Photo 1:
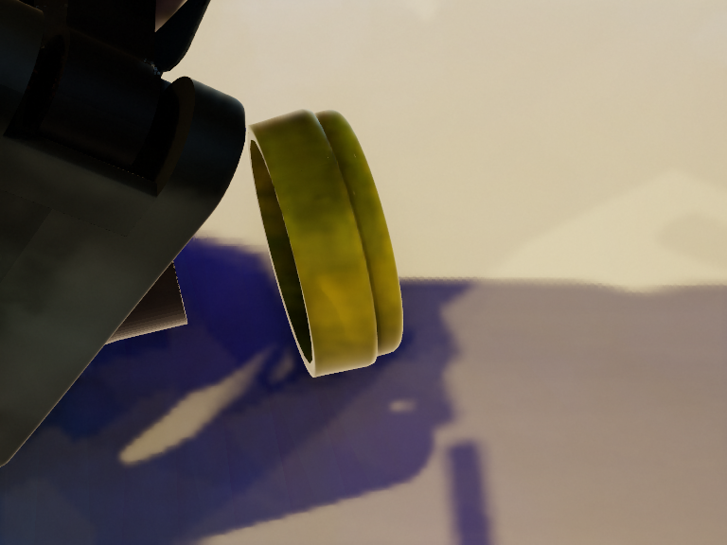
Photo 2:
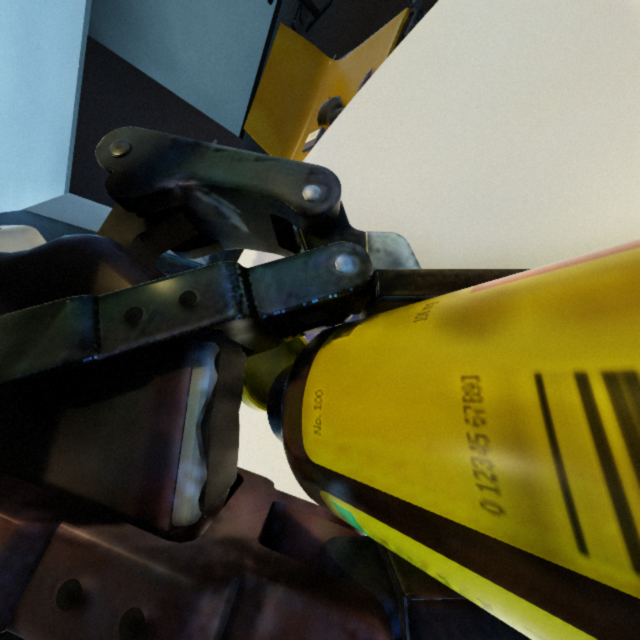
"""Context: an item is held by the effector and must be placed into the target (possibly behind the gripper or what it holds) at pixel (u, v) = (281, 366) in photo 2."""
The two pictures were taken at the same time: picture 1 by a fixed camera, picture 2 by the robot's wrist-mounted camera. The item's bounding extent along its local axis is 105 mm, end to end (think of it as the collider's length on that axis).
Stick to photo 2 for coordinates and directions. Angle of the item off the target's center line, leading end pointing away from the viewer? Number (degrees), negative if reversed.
1
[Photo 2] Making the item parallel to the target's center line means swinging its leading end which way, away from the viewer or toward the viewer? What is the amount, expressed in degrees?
1° toward
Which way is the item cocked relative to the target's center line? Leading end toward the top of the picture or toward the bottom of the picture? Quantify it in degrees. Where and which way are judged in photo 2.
1° up
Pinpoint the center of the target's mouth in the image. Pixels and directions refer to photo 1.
(280, 252)
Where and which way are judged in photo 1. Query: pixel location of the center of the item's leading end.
(165, 229)
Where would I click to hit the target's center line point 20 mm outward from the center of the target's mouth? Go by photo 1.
(149, 285)
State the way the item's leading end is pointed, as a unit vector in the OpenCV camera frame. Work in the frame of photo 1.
[0.96, -0.23, 0.14]
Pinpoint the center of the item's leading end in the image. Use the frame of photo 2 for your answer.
(303, 402)
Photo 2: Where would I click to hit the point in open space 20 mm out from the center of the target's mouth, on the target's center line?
(308, 361)
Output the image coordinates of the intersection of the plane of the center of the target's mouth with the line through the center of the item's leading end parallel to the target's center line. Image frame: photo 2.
(282, 401)
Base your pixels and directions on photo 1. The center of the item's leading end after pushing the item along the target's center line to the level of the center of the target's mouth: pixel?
(260, 205)
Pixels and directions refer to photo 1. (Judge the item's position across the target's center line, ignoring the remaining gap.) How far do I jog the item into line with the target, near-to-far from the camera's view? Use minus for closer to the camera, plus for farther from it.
-12.9 mm
